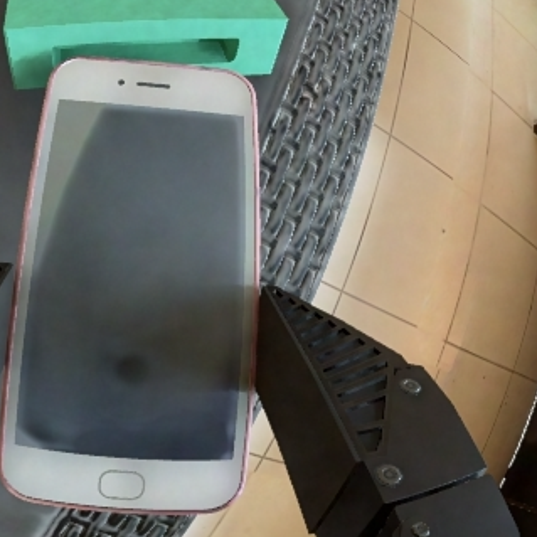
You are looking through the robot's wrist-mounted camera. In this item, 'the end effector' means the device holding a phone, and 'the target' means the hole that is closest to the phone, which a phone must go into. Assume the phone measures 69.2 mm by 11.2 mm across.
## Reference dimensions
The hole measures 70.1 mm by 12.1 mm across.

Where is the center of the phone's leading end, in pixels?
[154, 68]
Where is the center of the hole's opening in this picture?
[148, 53]
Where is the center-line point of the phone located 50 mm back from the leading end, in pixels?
[143, 210]
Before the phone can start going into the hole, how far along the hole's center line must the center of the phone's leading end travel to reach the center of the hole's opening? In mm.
11.2 mm
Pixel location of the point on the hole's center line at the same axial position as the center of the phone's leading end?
[154, 73]
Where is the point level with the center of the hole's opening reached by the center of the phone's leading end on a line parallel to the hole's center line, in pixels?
[148, 48]
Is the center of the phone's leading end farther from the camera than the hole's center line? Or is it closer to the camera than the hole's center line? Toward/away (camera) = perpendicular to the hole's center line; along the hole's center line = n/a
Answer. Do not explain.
Closer
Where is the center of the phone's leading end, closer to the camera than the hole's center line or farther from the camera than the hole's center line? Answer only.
Closer
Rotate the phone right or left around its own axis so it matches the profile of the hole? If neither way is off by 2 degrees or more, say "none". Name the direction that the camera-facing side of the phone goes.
none
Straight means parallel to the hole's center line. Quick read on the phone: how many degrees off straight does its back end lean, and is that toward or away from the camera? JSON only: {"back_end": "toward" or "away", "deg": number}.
{"back_end": "away", "deg": 13.4}
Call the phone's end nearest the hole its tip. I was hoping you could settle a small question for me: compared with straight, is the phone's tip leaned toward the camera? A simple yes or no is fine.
Yes
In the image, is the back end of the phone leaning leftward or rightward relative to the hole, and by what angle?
Leftward, 16.5°
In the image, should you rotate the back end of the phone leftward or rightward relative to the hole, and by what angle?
Rightward, 16.5°
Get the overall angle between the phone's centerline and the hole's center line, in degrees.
21.2 degrees
